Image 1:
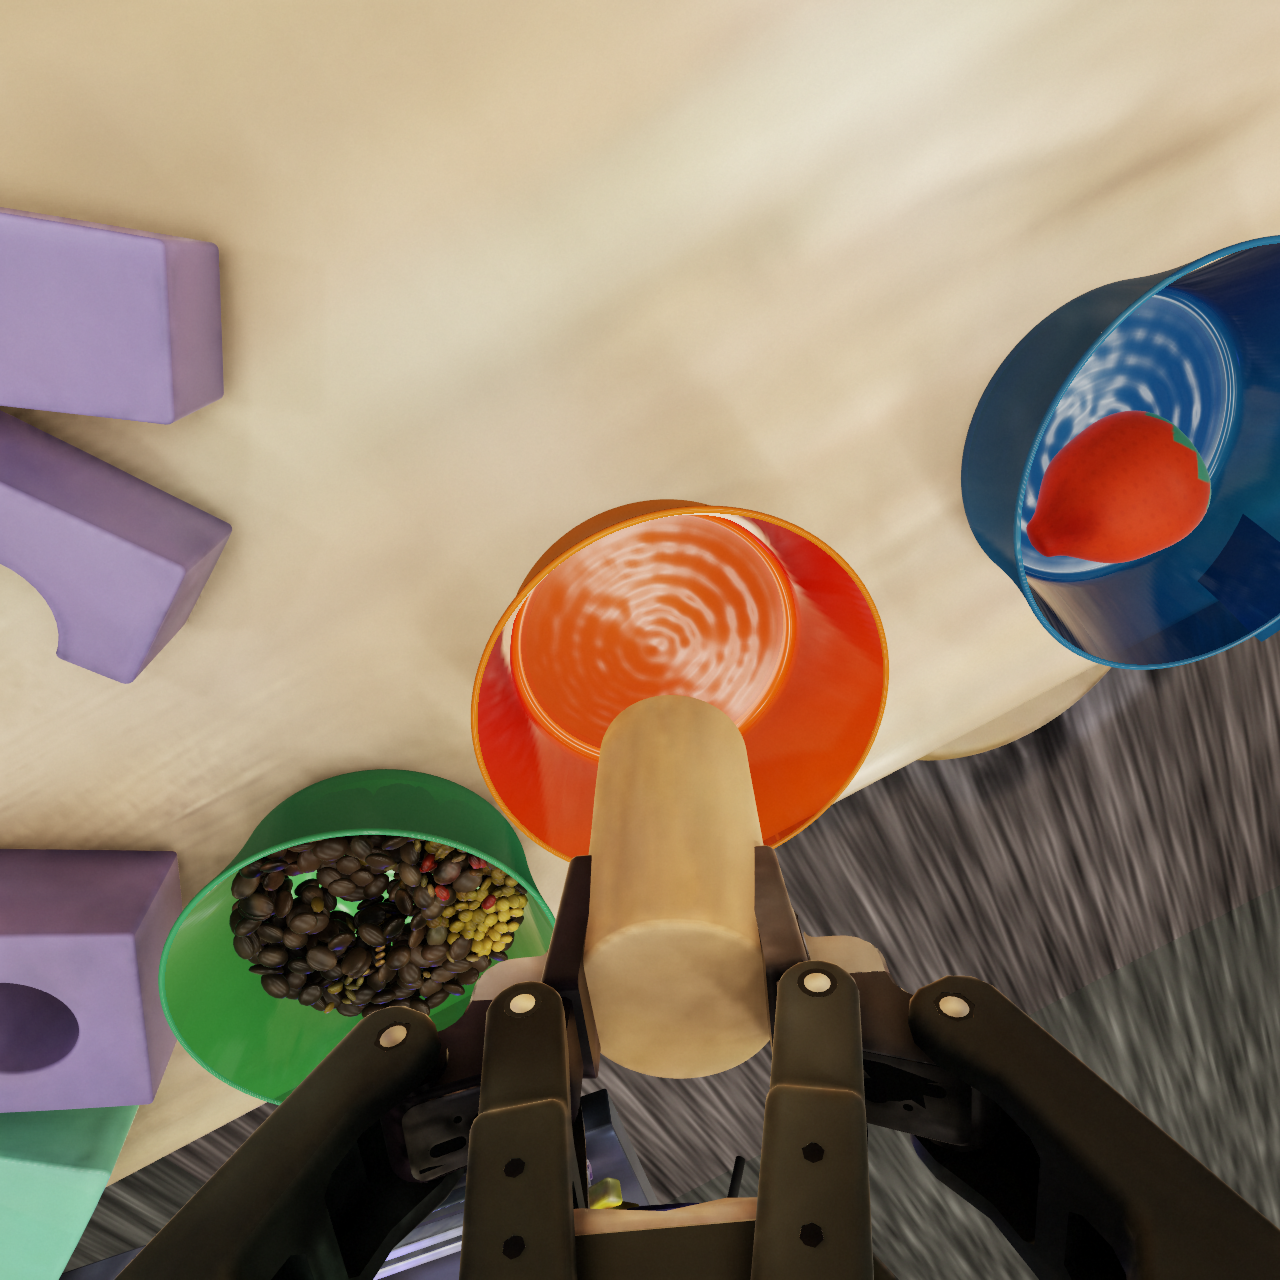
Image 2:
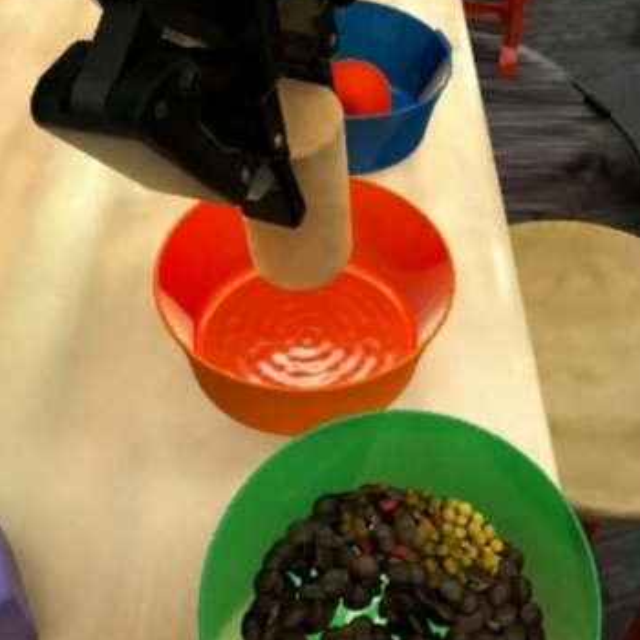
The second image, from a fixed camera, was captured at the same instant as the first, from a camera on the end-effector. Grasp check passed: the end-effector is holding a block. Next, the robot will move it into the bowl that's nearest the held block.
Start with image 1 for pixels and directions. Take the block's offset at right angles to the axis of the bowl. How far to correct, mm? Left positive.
-8.4 mm
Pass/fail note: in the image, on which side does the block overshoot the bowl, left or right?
Left
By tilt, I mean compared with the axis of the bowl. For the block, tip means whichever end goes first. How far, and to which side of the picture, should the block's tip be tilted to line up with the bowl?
12° to the left
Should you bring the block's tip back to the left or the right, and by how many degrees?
The left, 12°
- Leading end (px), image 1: (673, 757)
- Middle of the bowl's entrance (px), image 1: (689, 714)
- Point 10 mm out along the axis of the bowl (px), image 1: (697, 733)
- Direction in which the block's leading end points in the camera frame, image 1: [0.05, -0.43, 0.90]
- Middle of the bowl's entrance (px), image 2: (309, 266)
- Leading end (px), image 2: (302, 249)
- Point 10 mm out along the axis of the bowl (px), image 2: (310, 249)
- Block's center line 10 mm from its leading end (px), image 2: (299, 234)
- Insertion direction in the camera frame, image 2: [-0.14, 0.75, 0.65]
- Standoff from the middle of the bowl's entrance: 18.7 mm
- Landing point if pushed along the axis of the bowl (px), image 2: (301, 281)
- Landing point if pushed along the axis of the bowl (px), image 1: (659, 720)
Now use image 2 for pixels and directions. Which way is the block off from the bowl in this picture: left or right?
left
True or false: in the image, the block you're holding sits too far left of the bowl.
True
